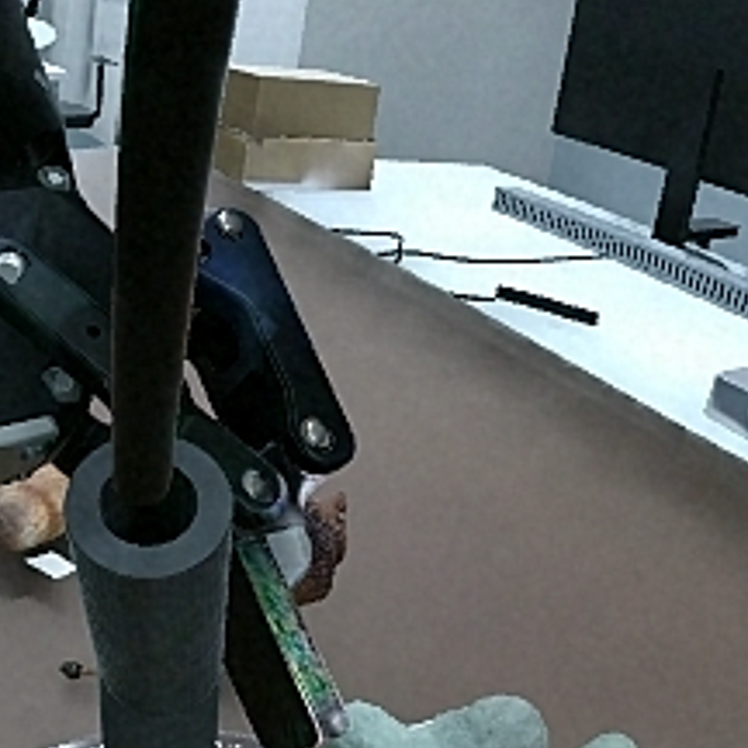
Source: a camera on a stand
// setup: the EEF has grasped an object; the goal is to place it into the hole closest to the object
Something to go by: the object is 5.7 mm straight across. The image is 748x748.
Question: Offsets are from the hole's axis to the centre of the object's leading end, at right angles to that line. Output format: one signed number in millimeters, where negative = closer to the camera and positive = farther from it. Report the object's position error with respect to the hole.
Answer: -3.2
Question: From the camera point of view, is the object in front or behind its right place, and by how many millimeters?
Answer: In front, 3.2 mm
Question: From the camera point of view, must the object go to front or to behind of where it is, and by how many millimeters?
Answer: To behind, 3.2 mm
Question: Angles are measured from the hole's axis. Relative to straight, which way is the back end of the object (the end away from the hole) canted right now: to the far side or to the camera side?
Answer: Camera side
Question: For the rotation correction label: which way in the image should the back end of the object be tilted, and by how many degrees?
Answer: Left, 2.8°
